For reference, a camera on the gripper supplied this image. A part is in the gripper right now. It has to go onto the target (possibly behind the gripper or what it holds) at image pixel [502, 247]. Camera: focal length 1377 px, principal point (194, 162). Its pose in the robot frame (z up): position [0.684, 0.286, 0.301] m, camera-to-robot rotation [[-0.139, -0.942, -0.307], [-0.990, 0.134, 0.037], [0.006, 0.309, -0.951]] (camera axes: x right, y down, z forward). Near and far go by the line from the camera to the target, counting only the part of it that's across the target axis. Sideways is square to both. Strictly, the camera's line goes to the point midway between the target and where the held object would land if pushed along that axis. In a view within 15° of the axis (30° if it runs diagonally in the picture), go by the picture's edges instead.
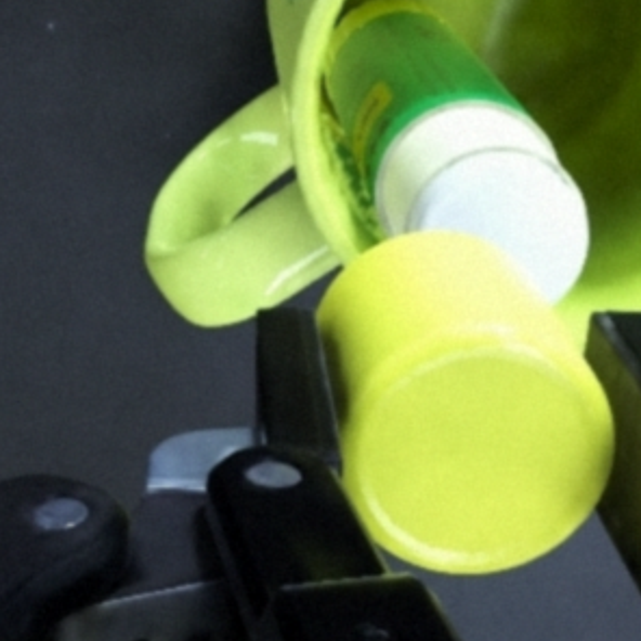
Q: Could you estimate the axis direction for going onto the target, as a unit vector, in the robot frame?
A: [0.00, 0.00, -1.00]
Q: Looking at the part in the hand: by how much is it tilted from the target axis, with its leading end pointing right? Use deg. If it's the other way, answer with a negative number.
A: -1
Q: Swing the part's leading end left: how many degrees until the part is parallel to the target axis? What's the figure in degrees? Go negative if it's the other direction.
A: -1
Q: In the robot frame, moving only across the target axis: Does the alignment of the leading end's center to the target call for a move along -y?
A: yes
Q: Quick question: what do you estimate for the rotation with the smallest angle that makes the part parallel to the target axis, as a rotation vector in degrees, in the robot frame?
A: [0, -1, 0]
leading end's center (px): (430, 343)
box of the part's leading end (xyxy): [310, 230, 551, 450]
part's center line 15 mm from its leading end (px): (452, 396)
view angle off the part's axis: 26°
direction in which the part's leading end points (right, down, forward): [-0.01, -0.29, 0.96]
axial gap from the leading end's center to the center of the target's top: 22.8 mm
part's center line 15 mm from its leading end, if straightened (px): (452, 398)
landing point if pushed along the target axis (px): (403, 274)
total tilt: 1°
